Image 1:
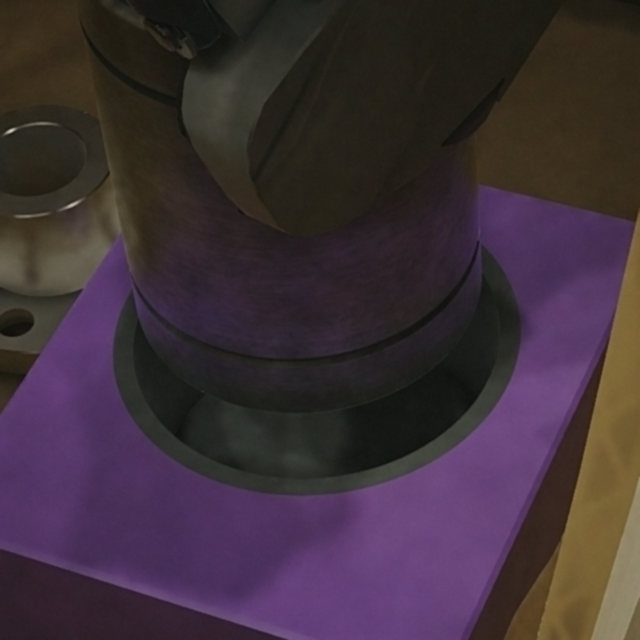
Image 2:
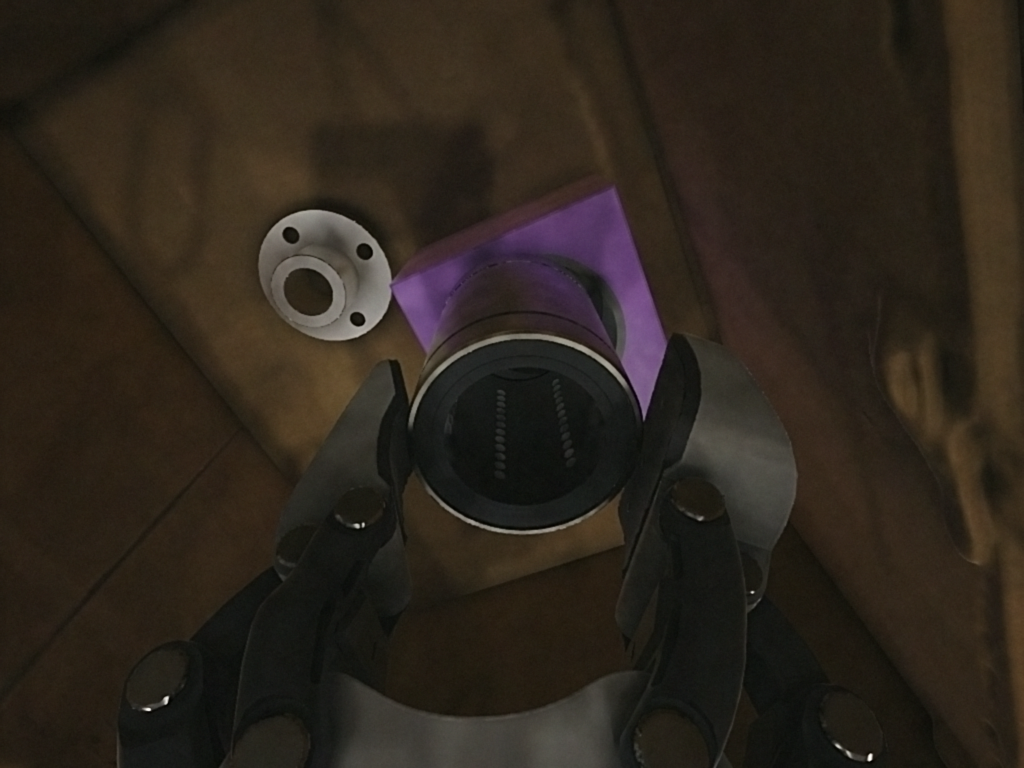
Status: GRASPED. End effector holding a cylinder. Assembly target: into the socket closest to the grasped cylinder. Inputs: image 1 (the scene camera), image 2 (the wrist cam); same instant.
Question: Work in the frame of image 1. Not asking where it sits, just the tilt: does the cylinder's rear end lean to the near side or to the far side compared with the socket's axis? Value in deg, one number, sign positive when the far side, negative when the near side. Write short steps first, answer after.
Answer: Leading end at (308, 282)
10 mm back along its center line: (303, 235)
If it were straight, that would be at (302, 235)
The difference has a component of 0.6 px to the near side
At about 4.91 px/mm, that's 0.6 / 4.91 = 0.1 mm
Its rear end leans asin(0.1 / 10) = 1° that way, so its leading end points to the far side
Answer: -1
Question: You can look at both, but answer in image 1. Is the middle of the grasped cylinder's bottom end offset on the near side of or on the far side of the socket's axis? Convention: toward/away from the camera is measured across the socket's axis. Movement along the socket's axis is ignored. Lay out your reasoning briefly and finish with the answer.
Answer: Image 1: leading end at (308, 282), socket at (315, 334)
Image 2: leading end at (518, 330), socket at (538, 341)
Let g be the gap along the axis, d the offset away from image 1's camera, and s the offset to the right in image 1
s ≈ -0.1 mm
In image 1 it looks 7.7 mm out along the axis: 0.67 g + 0.74 d = 7.7
In image 2 it looks -4.6 mm out along the axis: 0.37 g - 0.65 d - 0.67 s = -4.6
Solving: g = 2.2 mm, d = 8.4 mm
Answer: Far side
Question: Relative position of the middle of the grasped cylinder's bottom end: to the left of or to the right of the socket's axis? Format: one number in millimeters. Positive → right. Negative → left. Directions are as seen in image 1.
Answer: -0.1
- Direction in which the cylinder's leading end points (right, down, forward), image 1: [0.08, 0.66, 0.74]
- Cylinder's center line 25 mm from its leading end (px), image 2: (520, 359)
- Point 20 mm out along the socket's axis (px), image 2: (540, 365)
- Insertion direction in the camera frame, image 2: [0.00, -0.44, 0.90]
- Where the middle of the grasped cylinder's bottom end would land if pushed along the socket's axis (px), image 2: (518, 327)
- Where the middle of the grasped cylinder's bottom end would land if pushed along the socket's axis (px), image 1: (309, 292)
